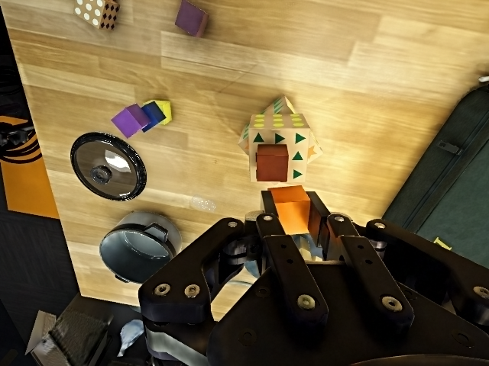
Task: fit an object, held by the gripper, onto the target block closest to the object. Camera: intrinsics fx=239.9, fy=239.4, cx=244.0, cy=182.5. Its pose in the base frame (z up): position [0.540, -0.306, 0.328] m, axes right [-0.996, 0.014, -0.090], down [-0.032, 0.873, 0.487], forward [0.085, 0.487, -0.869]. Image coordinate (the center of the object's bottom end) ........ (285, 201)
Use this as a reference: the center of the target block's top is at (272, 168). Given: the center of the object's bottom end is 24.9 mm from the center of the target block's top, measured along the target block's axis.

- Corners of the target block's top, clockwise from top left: (256, 154), (289, 154), (287, 182), (256, 181)
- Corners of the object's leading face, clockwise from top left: (267, 187), (301, 184), (301, 214), (269, 217)
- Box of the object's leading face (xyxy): [267, 184, 301, 217]
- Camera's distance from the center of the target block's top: 19.9 cm
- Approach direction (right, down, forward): [0.09, -0.49, 0.87]
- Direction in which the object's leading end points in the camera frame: [-0.01, -0.38, 0.93]
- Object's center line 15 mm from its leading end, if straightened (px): (286, 213)
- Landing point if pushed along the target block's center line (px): (283, 185)
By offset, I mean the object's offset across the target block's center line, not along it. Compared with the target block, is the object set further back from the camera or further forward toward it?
Further back
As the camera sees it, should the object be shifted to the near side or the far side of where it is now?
the near side
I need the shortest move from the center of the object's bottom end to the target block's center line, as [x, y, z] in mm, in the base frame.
[10.1, -15.3, 0.0]
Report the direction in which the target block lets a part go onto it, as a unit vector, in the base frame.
[0.00, 0.00, -1.00]
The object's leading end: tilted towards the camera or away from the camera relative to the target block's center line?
Away
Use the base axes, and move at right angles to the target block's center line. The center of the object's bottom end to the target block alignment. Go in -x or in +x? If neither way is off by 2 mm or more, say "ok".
+x
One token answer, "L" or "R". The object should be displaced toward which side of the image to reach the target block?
L
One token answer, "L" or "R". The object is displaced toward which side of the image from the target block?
R
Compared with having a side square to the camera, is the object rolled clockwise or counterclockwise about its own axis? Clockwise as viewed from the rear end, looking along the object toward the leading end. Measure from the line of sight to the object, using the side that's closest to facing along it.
Clockwise
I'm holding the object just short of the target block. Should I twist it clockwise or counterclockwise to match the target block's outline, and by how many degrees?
Clockwise, 4 degrees.
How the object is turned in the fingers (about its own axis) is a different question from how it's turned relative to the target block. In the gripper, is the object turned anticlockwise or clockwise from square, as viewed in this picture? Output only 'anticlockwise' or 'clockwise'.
anticlockwise
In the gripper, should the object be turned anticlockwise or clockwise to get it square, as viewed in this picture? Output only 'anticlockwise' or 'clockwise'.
clockwise
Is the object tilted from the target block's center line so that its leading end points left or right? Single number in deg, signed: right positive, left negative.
-6
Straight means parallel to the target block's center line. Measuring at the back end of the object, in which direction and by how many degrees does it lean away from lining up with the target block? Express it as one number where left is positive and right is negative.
-6°
